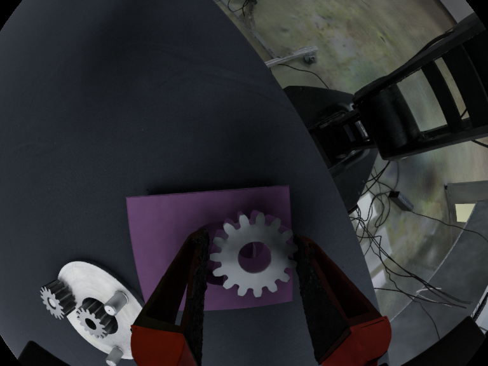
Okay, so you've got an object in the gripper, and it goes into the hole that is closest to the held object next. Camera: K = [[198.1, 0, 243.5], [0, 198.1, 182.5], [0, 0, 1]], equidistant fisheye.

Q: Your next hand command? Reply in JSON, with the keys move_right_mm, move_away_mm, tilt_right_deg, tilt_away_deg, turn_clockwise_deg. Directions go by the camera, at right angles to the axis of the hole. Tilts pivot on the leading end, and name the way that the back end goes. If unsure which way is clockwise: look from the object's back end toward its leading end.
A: {"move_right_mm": -18.4, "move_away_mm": 9.6, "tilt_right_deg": 0, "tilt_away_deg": 4, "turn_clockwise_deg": 0}
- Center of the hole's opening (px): [221, 255]
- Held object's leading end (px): [249, 245]
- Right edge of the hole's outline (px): [256, 251]
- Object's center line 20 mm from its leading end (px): [253, 255]
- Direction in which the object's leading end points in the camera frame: [-0.07, 0.09, 0.99]
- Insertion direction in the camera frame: [-0.08, 0.03, 1.00]
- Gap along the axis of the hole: 16 mm
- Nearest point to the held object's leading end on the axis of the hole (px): [220, 264]
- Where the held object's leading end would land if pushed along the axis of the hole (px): [247, 238]
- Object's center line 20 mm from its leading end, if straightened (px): [254, 257]
